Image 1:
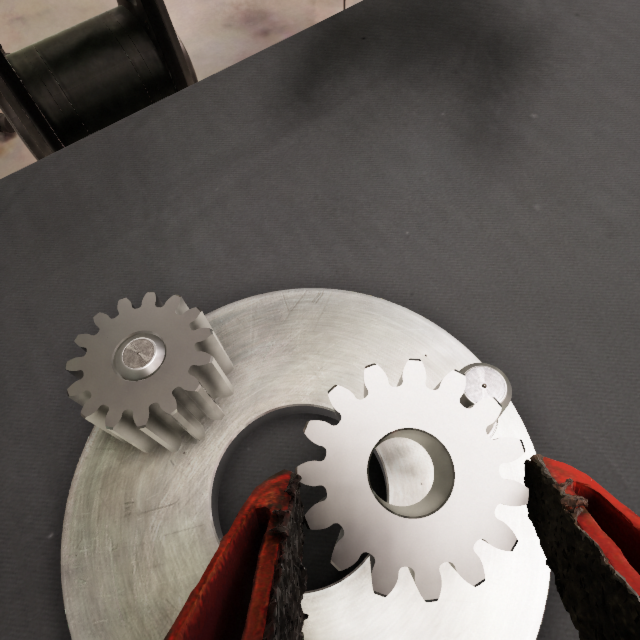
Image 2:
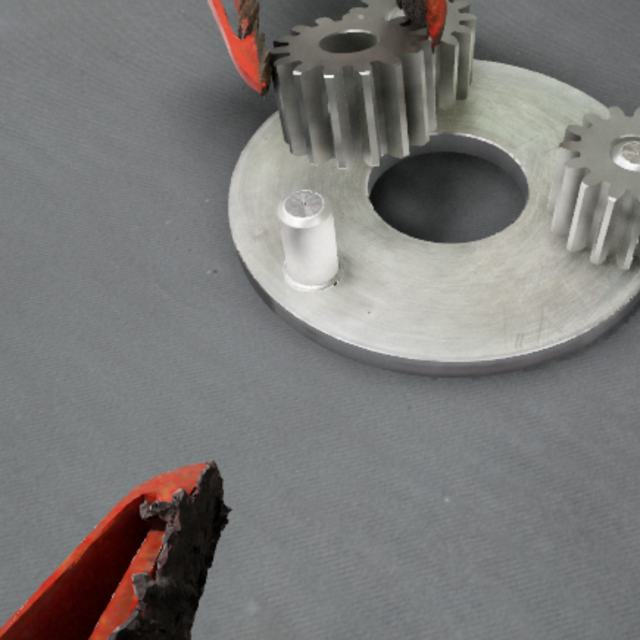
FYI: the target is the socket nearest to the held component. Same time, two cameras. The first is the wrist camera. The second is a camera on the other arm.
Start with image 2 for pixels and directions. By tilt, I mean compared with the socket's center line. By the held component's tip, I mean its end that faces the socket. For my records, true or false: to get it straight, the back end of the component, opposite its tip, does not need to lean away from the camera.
True
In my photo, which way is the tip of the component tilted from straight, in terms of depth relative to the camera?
Toward the camera
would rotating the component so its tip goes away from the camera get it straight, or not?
yes
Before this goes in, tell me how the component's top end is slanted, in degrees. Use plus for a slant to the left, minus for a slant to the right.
+4°
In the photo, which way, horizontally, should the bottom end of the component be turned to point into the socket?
Left
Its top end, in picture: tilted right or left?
left
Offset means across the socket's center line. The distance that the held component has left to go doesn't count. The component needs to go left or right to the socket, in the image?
Right
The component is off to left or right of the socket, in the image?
Left
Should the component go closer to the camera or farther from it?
Farther
